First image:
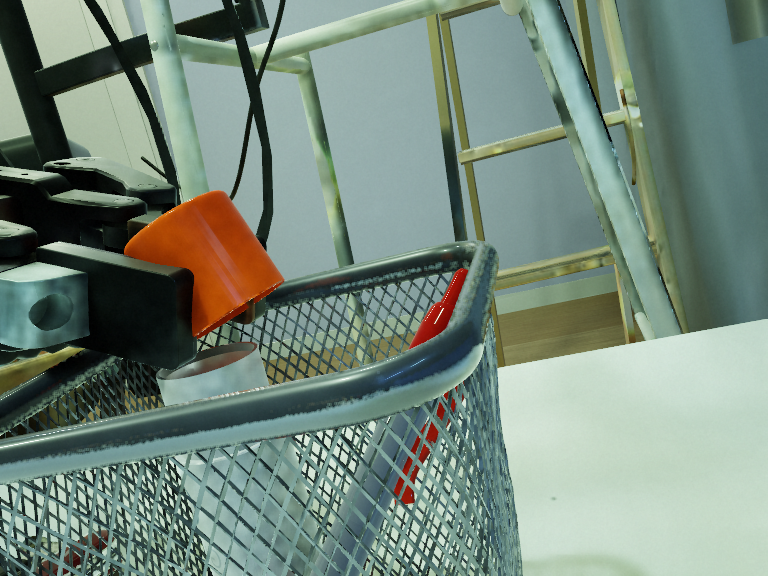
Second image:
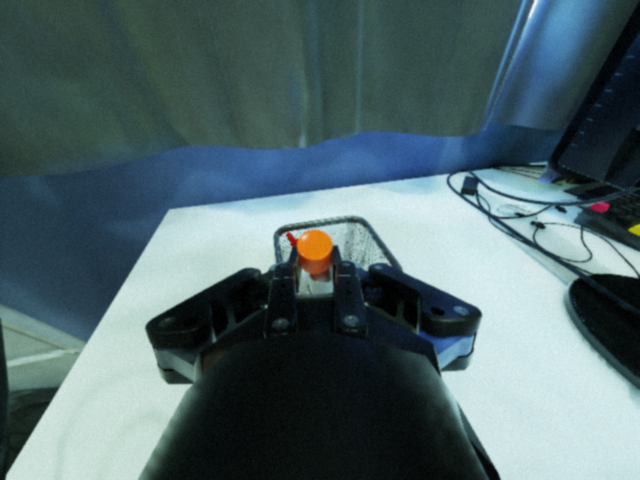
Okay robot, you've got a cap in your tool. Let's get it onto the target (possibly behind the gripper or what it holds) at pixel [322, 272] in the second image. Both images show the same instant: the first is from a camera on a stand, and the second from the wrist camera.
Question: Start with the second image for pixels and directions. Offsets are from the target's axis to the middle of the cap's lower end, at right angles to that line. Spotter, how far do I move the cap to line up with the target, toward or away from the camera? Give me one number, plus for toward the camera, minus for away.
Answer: +7 mm
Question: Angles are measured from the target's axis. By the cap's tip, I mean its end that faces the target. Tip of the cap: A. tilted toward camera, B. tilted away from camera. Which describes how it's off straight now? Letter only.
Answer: B
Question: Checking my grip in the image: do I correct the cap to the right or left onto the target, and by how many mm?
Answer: Right, 6 mm
